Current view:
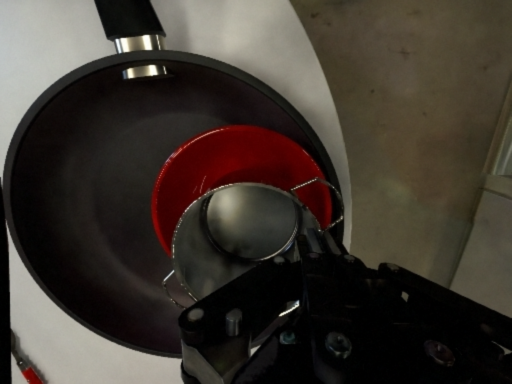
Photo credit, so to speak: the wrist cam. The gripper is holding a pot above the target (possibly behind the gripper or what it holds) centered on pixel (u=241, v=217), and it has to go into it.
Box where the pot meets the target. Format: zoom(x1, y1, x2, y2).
zoom(90, 30, 390, 330)
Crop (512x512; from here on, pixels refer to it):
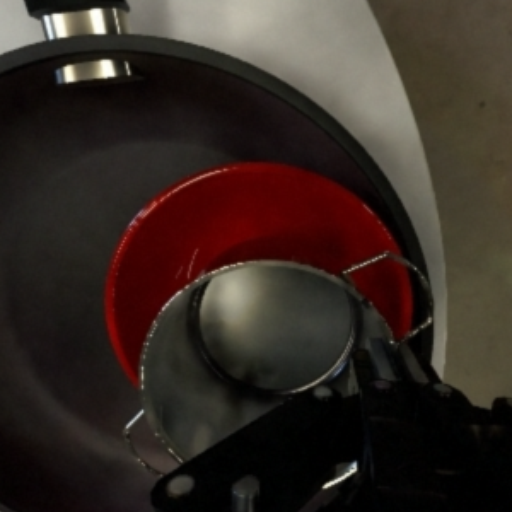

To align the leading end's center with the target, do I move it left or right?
Left

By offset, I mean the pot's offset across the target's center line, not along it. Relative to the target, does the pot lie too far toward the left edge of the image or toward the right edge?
It lies too far toward the right edge.

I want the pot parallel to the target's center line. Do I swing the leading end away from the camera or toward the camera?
Toward

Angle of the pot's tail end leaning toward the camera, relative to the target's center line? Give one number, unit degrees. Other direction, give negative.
4

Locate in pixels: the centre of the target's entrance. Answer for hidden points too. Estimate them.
(258, 320)

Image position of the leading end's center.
(275, 321)

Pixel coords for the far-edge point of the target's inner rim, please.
(246, 438)

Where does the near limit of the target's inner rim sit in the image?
(273, 172)

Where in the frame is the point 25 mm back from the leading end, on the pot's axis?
(273, 340)

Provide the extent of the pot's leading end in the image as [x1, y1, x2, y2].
[192, 239, 358, 394]

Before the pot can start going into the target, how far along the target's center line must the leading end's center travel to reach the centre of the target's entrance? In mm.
3.5 mm

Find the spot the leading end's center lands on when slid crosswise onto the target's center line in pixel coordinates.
(257, 323)

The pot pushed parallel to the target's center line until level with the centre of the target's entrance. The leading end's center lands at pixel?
(275, 318)
